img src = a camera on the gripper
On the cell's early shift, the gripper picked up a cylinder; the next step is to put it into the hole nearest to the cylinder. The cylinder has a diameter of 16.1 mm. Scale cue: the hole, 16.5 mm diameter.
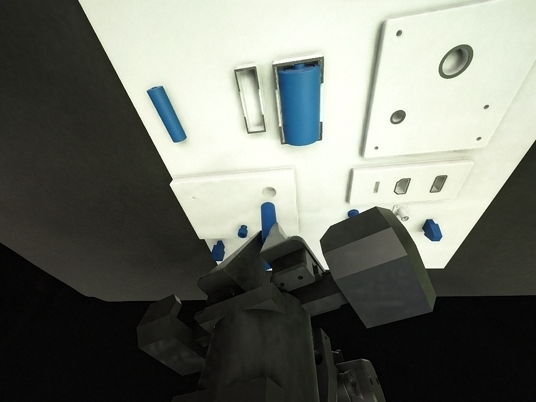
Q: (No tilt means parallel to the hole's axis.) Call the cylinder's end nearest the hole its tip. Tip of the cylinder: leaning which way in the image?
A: Left

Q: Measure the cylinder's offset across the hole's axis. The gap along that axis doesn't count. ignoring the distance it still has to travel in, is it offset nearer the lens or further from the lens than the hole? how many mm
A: further from the lens, 4.7 mm

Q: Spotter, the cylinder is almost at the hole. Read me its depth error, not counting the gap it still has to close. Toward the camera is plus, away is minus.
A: -4.7 mm
